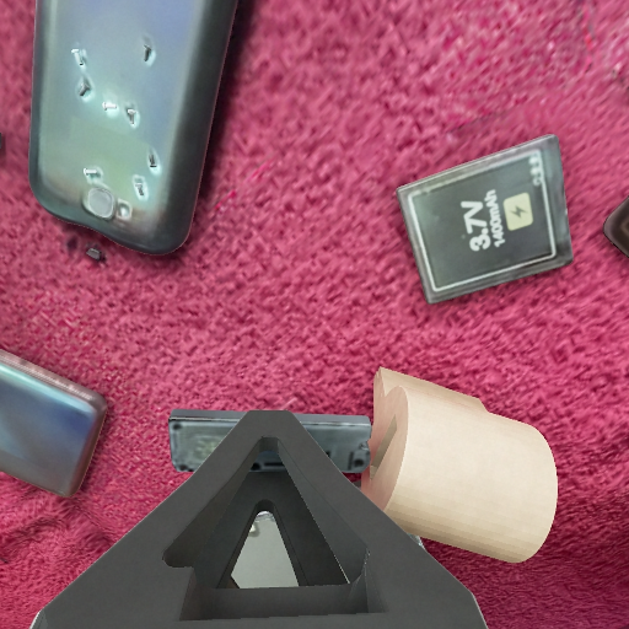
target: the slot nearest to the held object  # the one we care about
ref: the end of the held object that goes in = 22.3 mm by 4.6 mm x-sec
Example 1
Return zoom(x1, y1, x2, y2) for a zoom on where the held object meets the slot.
zoom(100, 270, 410, 580)
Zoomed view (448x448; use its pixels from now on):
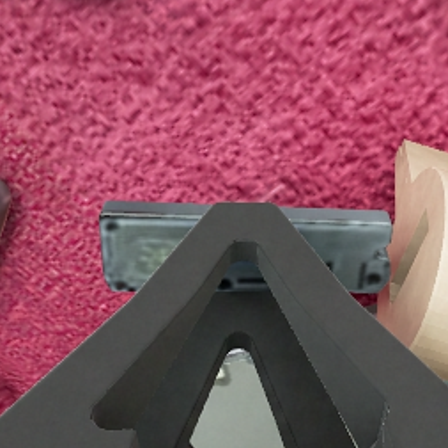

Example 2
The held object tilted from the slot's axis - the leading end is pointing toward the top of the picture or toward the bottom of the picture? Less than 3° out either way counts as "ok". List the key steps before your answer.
Leading end at [391, 253]
50 mm back along its center line: [176, 250]
If it were straight, that would be at [187, 192]
The difference has a component of 59.0 px toward the bottom of the picture
At about 4.59 px/mm, that's 59.0 / 4.59 = 12.9 mm
Its tail end leans asin(12.9 / 50) = 15° that way, so its leading end points toward the top of the picture
Final answer: up

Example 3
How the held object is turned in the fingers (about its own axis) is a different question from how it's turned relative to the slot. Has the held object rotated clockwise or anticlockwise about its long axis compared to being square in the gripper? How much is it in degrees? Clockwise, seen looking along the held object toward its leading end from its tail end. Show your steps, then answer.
Across its leading end, its midline runs from [386, 283] to [397, 221]
Square in the fingers, that would run from [386, 281] to [397, 223]
So it's rolled about 4° anticlockwise
Final answer: anticlockwise, 4°

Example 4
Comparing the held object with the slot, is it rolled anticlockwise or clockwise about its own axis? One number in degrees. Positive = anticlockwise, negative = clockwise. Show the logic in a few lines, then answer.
Across its leading end, its midline runs from [386, 283] to [397, 221]
Matched to the slot, that would run from [386, 282] to [397, 222]
So it's rolled about 2° anticlockwise
Final answer: 2

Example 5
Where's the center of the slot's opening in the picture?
[407, 259]

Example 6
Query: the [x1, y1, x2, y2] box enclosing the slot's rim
[389, 207, 428, 304]

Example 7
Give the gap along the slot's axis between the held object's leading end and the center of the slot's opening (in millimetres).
4.2 mm

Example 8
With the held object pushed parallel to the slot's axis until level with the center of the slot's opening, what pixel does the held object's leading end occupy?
[408, 258]

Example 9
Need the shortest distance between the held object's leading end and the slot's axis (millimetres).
0.5 mm

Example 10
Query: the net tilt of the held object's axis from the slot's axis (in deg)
15°
